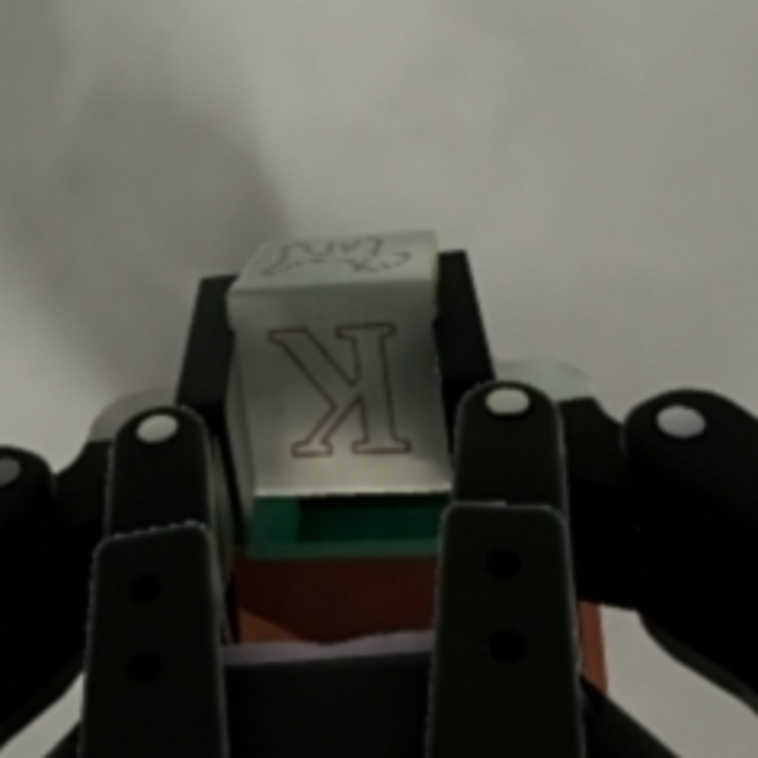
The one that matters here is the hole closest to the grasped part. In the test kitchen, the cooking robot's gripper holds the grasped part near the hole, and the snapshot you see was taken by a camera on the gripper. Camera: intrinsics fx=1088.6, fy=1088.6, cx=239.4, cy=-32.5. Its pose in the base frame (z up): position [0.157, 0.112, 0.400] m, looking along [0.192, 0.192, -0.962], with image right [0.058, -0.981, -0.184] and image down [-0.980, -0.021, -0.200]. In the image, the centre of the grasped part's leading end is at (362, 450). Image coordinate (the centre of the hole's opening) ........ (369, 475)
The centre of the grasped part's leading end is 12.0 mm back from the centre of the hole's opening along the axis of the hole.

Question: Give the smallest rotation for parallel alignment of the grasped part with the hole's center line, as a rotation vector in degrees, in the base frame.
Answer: [2, -11, -1]
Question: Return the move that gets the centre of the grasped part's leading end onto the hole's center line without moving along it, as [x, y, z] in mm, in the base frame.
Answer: [3.9, 1.3, -9.5]
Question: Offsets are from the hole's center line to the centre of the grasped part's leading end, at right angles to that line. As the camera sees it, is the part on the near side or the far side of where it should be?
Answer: the near side
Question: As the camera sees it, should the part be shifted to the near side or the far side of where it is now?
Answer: the far side
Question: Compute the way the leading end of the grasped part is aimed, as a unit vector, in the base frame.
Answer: [-0.97, -0.15, -0.20]
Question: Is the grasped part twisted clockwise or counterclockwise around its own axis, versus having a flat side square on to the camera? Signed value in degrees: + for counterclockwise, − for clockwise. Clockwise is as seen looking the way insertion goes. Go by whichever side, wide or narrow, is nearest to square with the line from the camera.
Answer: -8.8
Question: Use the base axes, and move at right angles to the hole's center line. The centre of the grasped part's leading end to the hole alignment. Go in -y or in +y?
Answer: +y
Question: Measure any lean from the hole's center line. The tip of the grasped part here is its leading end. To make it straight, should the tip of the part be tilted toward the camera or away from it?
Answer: The tip should be tilted 11.6° away from the camera.
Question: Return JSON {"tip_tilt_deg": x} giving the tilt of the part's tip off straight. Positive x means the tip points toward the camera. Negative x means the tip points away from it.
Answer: {"tip_tilt_deg": 11.6}
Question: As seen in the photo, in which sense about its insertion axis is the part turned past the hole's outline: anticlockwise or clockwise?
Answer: clockwise
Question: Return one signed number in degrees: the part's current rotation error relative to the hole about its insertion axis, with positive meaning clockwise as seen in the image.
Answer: 2.5
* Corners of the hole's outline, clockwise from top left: (286, 423), (457, 416), (469, 537), (267, 543)
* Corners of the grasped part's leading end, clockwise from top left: (284, 414), (461, 407), (459, 493), (249, 499)
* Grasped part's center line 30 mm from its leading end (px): (338, 258)
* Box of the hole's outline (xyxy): [267, 416, 469, 543]
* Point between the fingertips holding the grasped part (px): (340, 315)
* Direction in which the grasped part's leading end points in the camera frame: [0.13, 0.99, -0.02]
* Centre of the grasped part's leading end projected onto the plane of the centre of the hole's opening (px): (372, 517)
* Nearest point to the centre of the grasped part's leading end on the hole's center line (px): (360, 411)
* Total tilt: 11.6 degrees
